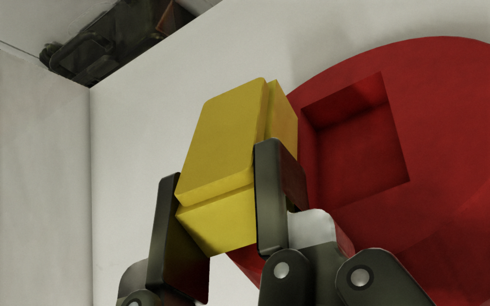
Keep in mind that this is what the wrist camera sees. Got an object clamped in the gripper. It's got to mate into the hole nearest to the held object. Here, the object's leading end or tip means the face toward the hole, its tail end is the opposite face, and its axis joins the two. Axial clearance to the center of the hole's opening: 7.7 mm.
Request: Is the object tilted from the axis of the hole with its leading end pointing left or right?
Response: left
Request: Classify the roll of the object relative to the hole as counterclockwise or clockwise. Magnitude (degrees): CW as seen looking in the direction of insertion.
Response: counterclockwise, 0.8 degrees
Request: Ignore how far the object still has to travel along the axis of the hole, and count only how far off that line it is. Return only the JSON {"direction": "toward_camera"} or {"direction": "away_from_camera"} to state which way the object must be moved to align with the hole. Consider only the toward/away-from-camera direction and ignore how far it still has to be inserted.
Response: {"direction": "away_from_camera"}
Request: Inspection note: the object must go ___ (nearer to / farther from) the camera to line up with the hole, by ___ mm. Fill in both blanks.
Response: Farther from, 1.9 mm
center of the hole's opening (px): (344, 138)
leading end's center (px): (256, 180)
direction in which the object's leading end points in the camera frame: [0.47, 0.75, 0.47]
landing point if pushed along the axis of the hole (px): (267, 194)
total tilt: 4.5 degrees
